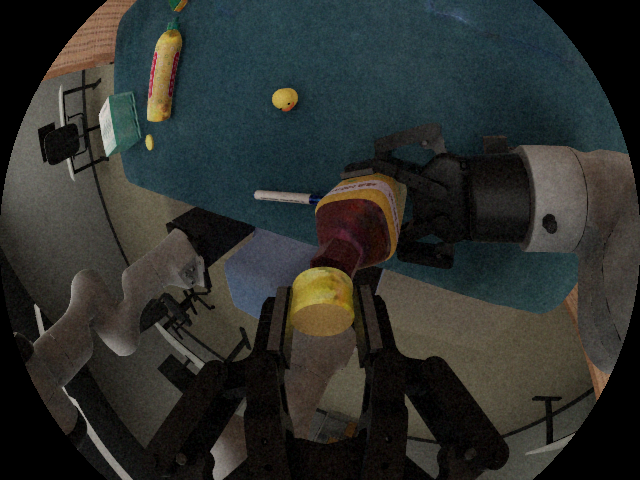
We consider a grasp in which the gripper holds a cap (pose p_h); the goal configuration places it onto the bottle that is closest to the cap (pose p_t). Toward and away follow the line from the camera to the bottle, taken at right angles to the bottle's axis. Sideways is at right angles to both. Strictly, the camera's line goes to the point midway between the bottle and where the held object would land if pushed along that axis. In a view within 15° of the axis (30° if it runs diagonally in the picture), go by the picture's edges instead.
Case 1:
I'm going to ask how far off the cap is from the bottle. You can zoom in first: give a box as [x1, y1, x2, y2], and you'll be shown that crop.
[250, 230, 370, 350]
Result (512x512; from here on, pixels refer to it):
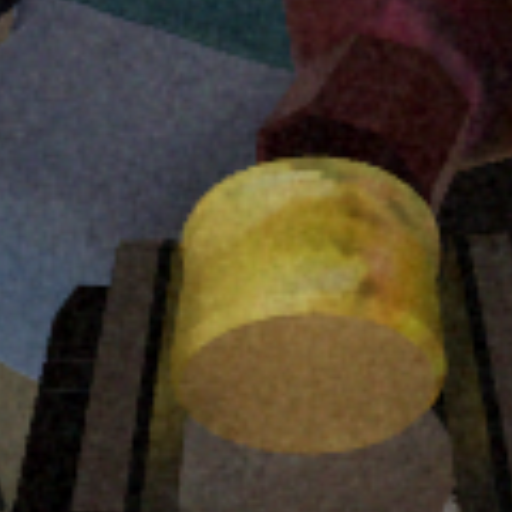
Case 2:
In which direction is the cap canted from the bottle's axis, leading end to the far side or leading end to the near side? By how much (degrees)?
Far side, 9 degrees
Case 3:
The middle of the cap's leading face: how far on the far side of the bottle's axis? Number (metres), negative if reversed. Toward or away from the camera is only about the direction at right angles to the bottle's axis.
0.000
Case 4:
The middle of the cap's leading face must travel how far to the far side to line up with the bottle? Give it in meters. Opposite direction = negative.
0.000
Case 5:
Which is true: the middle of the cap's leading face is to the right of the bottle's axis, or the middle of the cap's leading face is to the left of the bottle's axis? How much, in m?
Right, 0.001 m
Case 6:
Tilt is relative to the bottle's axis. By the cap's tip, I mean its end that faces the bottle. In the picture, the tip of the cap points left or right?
left
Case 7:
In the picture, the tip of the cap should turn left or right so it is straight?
right
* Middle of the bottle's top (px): (340, 188)
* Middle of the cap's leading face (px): (310, 250)
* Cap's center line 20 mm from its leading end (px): (311, 373)
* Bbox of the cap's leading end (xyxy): [182, 153, 438, 331]
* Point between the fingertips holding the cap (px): (314, 324)
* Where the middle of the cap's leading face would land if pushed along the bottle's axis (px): (345, 191)
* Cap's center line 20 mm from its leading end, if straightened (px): (242, 362)
